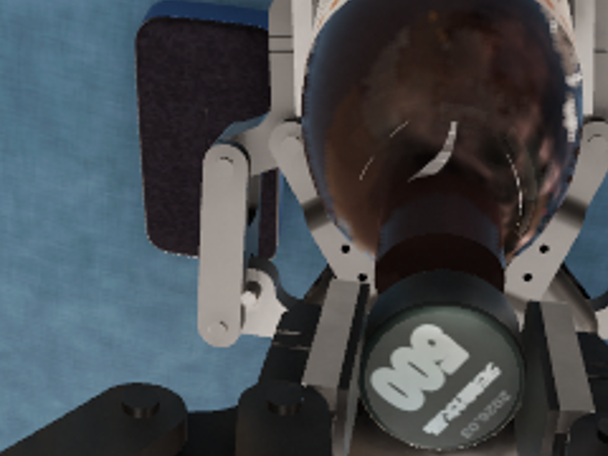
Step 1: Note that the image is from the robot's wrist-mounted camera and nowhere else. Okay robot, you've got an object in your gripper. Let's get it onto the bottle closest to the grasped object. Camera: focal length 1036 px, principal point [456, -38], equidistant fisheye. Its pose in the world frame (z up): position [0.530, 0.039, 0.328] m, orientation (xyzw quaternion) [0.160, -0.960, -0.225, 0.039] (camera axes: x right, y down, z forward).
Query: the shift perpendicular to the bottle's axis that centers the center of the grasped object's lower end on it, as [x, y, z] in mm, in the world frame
[2.0, -4.1, 0.0]
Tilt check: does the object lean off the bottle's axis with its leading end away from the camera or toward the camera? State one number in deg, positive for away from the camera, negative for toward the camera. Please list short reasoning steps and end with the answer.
If it were straight, the object would be seen about 47° from end-on
It's seen about 25° from end-on
Its back end leans 47 - 25 = 22° toward the camera, so its leading end points away from the camera
Answer: +22
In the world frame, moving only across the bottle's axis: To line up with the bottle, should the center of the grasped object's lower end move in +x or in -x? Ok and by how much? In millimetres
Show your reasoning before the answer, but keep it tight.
Move right ≈ -0.6 mm, along [-0.95, -0.31, 0.00]
Move away from the camera ≈ -4.5 mm, along [-0.31, 0.95, 0.00]
x: -0.6 × -0.95 + -4.5 × -0.31 = 2.0 mm
Answer: 2.0 mm +x
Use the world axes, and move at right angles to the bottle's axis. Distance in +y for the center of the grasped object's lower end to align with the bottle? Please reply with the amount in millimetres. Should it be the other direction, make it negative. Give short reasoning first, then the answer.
Move right ≈ -0.6 mm, along [-0.95, -0.31, 0.00]
Move away from the camera ≈ -4.5 mm, along [-0.31, 0.95, 0.00]
y: -0.6 × -0.31 + -4.5 × 0.95 = -4.1 mm
Answer: -4.1
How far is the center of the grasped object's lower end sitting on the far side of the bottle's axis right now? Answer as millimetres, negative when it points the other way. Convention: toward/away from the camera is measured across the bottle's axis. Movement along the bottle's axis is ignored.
+4.5
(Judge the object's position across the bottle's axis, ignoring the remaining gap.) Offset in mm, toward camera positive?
-4.5 mm
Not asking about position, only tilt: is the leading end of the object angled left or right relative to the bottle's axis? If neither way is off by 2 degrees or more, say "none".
none
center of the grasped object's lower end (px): [442, 341]
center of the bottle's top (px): [439, 281]
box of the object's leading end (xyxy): [363, 269, 521, 408]
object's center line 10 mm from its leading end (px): [442, 366]
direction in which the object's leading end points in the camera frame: [-0.01, -0.08, 1.00]
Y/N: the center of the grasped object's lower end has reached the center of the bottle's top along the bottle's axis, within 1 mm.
no
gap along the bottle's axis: 10.7 mm
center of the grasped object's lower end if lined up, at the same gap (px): [439, 323]
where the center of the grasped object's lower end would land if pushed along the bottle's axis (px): [442, 299]
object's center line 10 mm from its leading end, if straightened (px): [442, 383]
